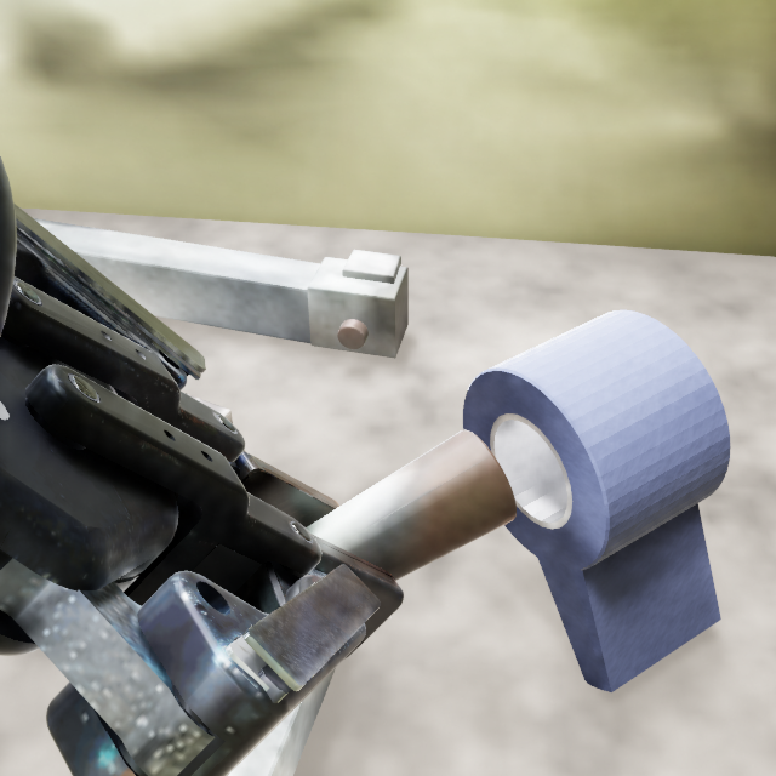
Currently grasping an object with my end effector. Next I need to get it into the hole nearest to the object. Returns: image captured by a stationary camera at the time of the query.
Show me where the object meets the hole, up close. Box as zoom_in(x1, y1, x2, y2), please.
zoom_in(350, 310, 680, 640)
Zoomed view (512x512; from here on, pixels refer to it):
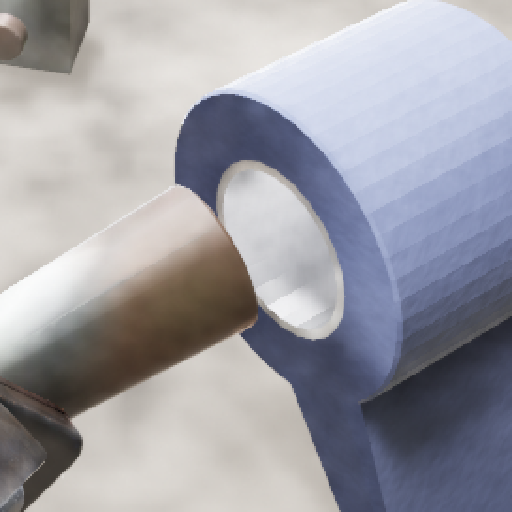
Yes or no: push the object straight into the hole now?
No. Swing the object's back end 2° up in the image and 12° toward the camera, pivoting on its leading end. Shift the object 3.7 mm down in the image and 2.2 mm away from the camera. Then guide it straight in.
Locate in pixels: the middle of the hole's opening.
(278, 250)
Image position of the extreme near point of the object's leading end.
(236, 243)
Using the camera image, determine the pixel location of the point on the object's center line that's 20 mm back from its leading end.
(96, 322)
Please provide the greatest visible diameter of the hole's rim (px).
176
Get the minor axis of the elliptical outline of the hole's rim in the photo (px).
88
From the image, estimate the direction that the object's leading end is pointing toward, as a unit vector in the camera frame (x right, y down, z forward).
[0.85, -0.46, 0.25]
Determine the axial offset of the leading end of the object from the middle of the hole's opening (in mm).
10.9
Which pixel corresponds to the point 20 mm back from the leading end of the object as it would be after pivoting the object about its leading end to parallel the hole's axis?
(102, 313)
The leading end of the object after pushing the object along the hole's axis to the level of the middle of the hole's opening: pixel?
(273, 224)
